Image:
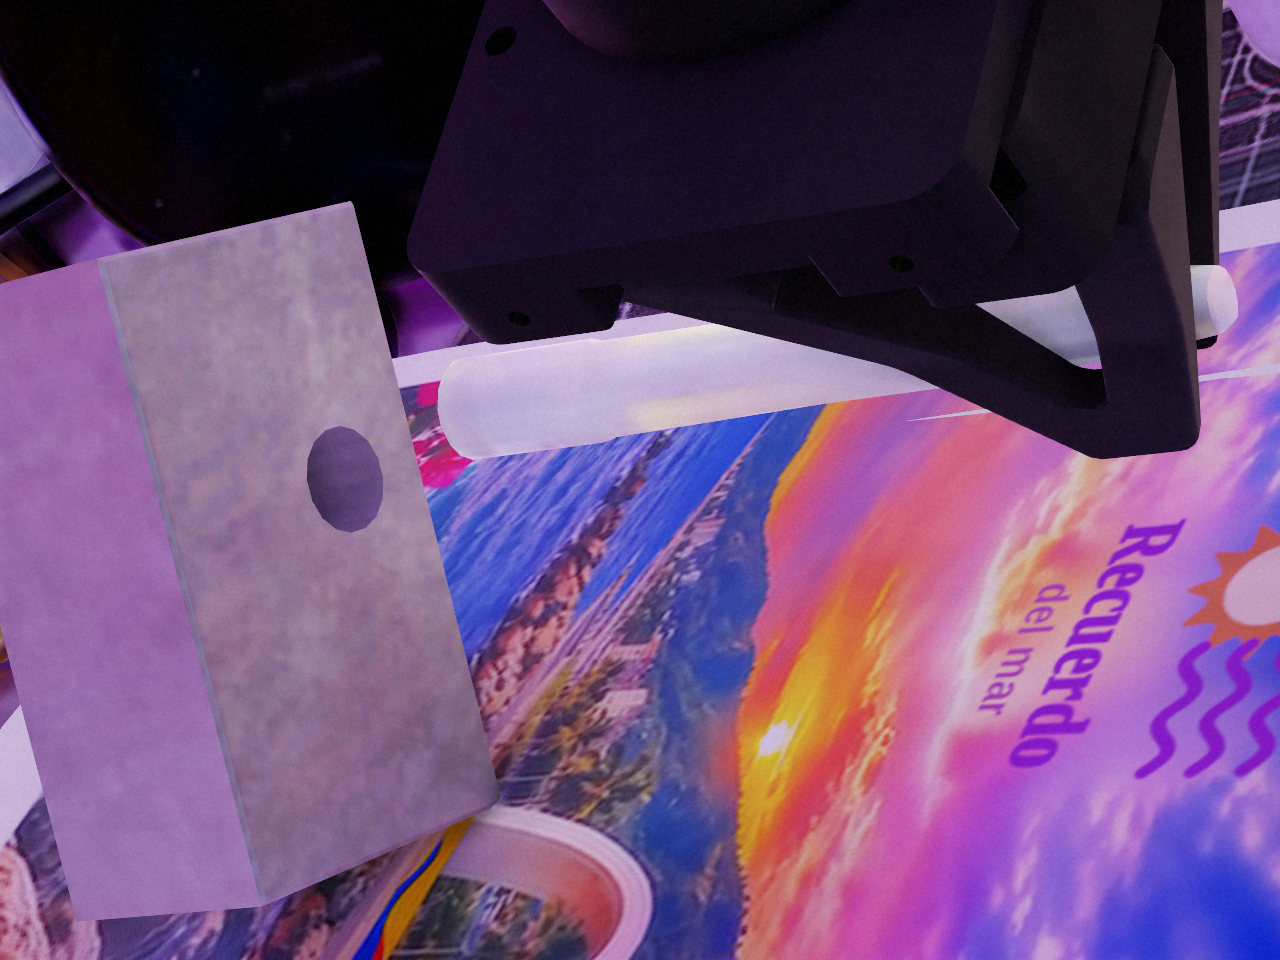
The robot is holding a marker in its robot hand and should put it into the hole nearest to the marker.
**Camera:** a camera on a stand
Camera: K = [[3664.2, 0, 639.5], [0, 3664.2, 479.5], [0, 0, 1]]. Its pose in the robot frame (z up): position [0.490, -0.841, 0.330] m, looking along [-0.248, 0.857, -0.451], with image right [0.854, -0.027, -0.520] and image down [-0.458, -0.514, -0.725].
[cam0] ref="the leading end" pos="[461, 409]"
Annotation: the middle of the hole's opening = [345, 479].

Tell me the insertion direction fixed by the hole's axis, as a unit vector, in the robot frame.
[-0.86, 0.51, 0.00]
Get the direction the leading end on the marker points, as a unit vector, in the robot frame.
[-0.89, 0.44, 0.10]
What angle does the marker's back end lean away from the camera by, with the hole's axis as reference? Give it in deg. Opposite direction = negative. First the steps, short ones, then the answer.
If it were straight, the marker would be seen about 47° from end-on
It's seen about 54° from end-on
Its back end leans 54 - 47 = 7° further from the camera, so its leading end points nearer to the camera
Final answer: +7
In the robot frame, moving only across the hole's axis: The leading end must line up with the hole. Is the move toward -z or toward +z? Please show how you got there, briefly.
Move toward the bottom of the picture ≈ 6.3 mm, along [-0.29, -0.49, -0.82]
Move further from the camera ≈ -1.9 mm, along [0.42, 0.71, -0.57]
z: 6.3 × -0.82 + -1.9 × -0.57 = -4.1 mm
Final answer: -z
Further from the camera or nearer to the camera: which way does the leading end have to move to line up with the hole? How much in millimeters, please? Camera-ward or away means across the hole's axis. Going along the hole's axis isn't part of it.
nearer, 1.9 mm
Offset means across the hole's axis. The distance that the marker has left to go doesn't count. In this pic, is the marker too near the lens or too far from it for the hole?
Too far
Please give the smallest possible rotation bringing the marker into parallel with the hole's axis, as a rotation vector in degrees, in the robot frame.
[-3, -5, -5]
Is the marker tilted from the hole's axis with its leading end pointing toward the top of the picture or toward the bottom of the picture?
up
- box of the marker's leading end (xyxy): [430, 360, 491, 459]
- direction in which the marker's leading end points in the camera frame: [-0.83, 0.11, 0.55]
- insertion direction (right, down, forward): [-0.75, 0.13, 0.65]
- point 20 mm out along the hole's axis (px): [448, 459]
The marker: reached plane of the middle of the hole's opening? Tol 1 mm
no
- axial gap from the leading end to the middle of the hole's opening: 22.4 mm
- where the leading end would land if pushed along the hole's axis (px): [346, 433]
